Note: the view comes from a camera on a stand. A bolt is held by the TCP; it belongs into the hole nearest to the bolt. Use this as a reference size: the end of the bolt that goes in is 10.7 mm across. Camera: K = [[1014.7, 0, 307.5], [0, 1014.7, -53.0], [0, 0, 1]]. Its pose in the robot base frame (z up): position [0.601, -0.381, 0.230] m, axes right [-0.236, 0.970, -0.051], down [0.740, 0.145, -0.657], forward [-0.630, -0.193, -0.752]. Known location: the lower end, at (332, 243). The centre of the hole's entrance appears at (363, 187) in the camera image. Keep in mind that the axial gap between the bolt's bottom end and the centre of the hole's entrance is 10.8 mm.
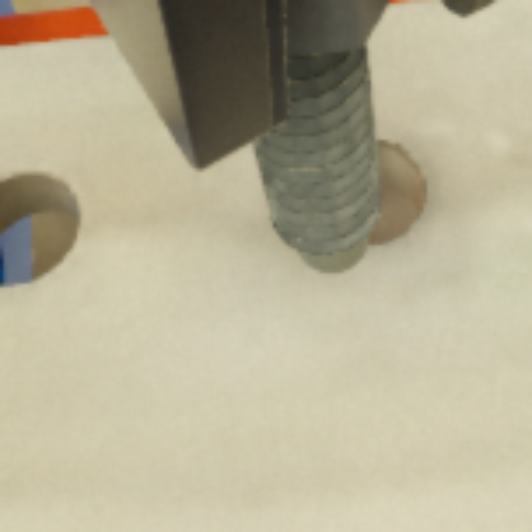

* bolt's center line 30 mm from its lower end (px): (301, 61)
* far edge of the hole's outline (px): (361, 135)
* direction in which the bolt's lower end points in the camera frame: [0.10, 0.70, 0.71]
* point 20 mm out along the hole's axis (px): (362, 94)
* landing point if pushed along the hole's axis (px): (336, 285)
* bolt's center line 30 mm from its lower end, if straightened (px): (320, 79)
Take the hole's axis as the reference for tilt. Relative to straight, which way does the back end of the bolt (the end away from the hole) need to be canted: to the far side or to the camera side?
Camera side
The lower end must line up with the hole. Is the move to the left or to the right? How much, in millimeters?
right, 3.7 mm
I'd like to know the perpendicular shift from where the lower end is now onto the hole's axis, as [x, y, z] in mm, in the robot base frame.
[-12.3, 0.6, 0.0]
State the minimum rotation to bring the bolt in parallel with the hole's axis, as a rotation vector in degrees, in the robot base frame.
[-4, 3, 0]
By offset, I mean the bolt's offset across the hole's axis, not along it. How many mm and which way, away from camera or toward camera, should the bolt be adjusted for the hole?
11.8 mm away from the camera.
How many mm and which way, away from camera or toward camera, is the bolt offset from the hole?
11.8 mm toward the camera.
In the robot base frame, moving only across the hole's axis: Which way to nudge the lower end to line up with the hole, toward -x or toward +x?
-x
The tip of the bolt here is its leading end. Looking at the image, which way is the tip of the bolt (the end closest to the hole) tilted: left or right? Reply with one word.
right
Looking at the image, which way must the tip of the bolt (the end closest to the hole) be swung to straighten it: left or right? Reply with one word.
left
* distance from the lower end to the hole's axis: 12.3 mm
